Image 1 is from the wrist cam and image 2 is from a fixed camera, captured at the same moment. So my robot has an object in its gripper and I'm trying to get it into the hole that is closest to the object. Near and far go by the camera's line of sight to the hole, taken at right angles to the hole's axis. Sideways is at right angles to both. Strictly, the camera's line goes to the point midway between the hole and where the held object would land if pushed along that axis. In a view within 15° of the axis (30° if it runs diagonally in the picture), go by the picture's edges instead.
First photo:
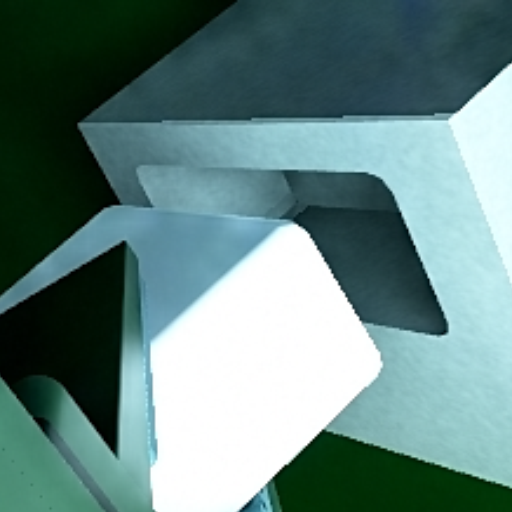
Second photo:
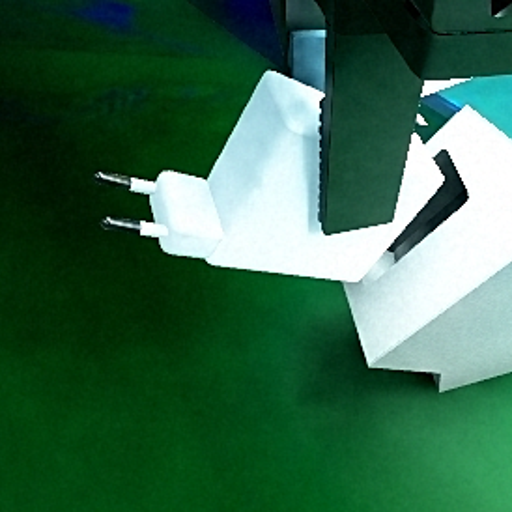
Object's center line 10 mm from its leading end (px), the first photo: [191, 312]
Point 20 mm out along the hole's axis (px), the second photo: [367, 204]
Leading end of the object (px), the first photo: [237, 271]
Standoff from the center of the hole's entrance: 8.6 mm
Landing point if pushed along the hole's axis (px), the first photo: [273, 238]
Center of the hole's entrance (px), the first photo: [275, 242]
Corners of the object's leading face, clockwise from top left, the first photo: [114, 199], [306, 215], [393, 362], [188, 310]
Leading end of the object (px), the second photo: [388, 212]
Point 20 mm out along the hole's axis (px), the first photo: [189, 320]
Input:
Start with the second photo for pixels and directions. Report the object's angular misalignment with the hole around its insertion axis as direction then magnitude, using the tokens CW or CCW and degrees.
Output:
CCW 5
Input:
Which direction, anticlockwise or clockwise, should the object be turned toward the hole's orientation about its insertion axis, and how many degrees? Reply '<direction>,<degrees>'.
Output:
clockwise,5
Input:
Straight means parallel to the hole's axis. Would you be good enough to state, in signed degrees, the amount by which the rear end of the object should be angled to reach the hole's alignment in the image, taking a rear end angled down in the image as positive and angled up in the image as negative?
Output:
-6°
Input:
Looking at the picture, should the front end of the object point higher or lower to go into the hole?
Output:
lower
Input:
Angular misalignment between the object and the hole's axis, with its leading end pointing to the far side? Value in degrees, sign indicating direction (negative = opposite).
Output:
-1
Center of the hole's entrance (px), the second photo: [403, 220]
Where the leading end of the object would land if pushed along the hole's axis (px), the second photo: [403, 218]
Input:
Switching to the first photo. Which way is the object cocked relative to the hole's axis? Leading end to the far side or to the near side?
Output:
Near side
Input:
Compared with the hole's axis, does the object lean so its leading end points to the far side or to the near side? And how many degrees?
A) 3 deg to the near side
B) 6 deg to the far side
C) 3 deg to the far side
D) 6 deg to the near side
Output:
D
